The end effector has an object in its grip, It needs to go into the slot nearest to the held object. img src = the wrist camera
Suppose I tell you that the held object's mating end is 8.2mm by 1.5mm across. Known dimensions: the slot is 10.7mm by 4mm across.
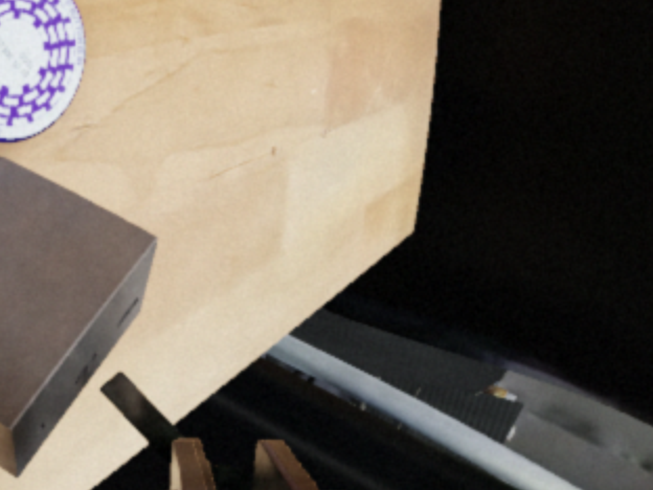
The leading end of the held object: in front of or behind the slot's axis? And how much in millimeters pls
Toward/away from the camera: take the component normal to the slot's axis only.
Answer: Can't tell exactly from this view: probably between 5.0 mm in front and 8.0 mm behind. A closer look or another angle would help.

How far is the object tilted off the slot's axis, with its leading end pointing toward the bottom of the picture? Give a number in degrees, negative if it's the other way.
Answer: -14

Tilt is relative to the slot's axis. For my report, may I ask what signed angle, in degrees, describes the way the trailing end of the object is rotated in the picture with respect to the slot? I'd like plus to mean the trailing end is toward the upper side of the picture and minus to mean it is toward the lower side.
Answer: -14°

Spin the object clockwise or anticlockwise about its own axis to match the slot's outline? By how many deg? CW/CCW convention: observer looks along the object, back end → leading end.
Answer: Unclear from this view: somewhere between 27° clockwise and 6° anticlockwise. A closer look or another angle would help.
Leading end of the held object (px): [109, 379]
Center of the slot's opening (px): [86, 367]
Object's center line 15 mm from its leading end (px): [147, 419]
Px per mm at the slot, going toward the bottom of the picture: 3.6
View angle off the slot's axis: 78°
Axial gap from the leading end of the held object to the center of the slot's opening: 7.3 mm
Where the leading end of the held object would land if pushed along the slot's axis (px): [86, 365]
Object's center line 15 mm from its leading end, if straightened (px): [156, 408]
